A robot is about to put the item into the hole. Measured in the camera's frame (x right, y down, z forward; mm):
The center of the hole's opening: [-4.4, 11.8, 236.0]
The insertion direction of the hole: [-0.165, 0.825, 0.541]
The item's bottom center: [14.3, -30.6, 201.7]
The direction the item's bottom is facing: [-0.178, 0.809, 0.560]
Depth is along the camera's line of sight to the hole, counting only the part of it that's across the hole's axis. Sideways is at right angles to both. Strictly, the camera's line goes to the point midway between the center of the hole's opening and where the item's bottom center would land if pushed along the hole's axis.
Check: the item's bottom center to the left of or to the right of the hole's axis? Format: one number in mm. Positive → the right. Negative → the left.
10.0
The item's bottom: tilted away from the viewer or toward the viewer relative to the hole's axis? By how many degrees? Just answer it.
1° away
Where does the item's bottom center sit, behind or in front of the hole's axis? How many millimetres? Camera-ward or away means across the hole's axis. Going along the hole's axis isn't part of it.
4.2 mm in front
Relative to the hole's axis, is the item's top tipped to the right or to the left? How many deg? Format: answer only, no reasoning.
1° right
